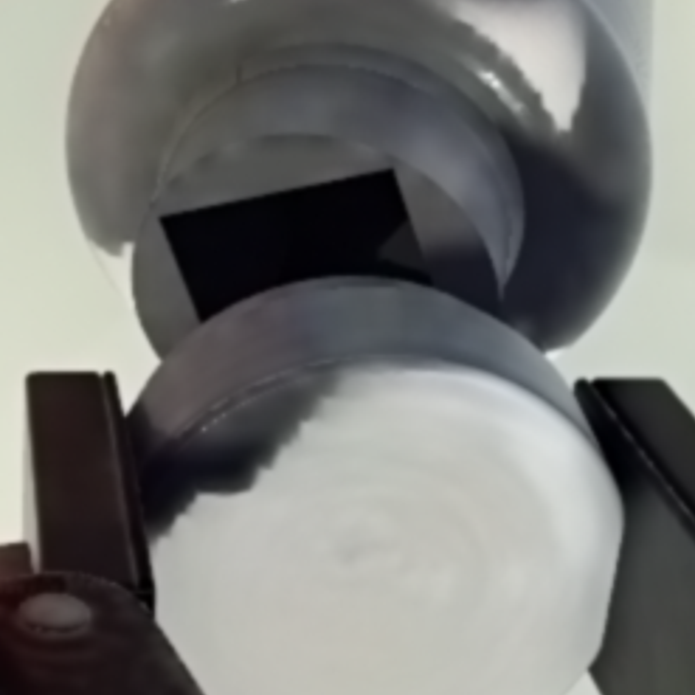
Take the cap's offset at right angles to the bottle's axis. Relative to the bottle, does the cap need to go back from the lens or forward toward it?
Forward toward the lens, 7.6 mm.
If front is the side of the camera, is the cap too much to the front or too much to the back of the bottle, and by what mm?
Too much to the back, 7.6 mm.
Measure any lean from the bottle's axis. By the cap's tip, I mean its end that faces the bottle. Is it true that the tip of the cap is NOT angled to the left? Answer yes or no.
no
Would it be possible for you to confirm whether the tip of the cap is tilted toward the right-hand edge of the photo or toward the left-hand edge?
It is tilted toward the left-hand edge.
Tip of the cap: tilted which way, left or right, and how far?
16° to the left
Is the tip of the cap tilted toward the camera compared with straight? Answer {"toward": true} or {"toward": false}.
{"toward": false}
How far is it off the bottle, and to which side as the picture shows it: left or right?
5.7 mm to the right
